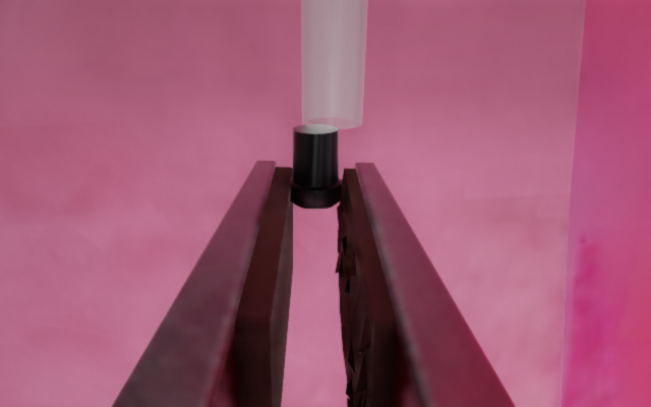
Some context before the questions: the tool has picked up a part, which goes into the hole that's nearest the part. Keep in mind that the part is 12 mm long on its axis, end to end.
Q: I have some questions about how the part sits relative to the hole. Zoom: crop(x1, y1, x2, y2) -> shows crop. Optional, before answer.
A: crop(250, 80, 390, 220)
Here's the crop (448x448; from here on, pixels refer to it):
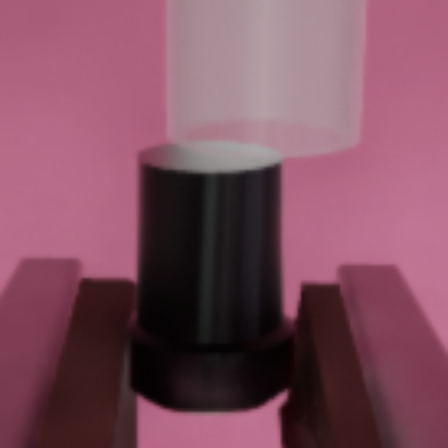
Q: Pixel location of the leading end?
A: [209, 155]
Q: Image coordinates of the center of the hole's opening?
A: [263, 136]
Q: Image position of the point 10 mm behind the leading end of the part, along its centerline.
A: [209, 353]
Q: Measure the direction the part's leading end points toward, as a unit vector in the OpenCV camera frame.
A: [0.01, -0.93, -0.37]
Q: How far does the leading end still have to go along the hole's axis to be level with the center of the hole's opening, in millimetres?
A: 0 mm
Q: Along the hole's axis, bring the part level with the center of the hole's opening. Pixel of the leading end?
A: [209, 148]
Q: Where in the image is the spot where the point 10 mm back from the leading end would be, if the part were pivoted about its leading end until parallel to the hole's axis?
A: [208, 352]
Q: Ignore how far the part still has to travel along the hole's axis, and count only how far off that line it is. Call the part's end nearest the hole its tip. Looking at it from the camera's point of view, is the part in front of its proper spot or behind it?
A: front
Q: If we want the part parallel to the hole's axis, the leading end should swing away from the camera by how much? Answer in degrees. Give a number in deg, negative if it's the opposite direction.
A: 0
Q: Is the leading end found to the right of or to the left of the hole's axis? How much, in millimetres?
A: 3 mm left
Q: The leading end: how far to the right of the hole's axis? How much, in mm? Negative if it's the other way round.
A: -3
